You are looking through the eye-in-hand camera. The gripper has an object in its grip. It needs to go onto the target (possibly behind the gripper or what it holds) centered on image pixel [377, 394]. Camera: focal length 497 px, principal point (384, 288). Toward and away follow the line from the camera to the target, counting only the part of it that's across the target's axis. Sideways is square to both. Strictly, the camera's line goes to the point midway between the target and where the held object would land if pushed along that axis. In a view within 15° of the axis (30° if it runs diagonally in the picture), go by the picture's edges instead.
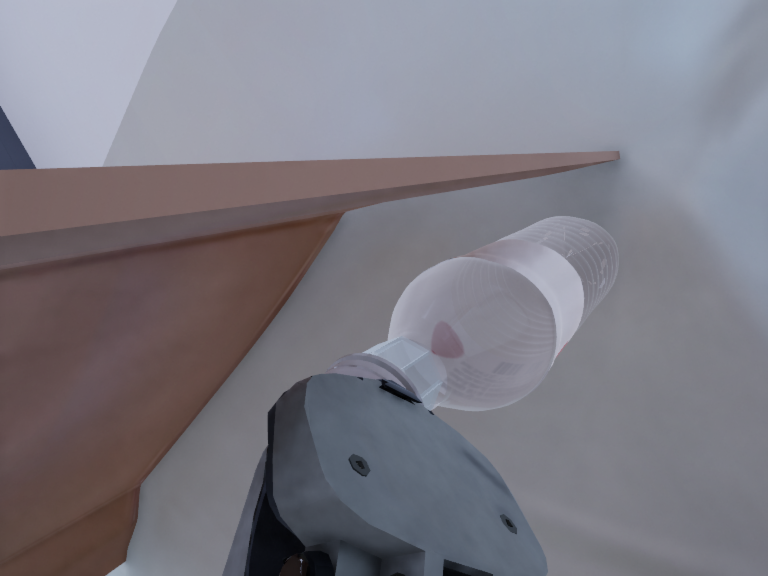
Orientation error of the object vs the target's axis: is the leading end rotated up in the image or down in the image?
Up

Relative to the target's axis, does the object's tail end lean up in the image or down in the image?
Down

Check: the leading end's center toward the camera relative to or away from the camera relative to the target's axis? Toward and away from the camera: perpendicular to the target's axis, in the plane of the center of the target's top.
Toward

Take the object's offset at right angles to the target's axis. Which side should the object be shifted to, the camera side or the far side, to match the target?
The far side, 2.1 mm.
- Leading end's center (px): (372, 406)
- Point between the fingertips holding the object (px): (343, 404)
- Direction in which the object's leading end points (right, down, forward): [0.45, -0.30, 0.84]
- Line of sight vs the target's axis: 42°

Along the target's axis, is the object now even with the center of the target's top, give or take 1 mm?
No
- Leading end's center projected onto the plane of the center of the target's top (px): (385, 396)
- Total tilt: 8°
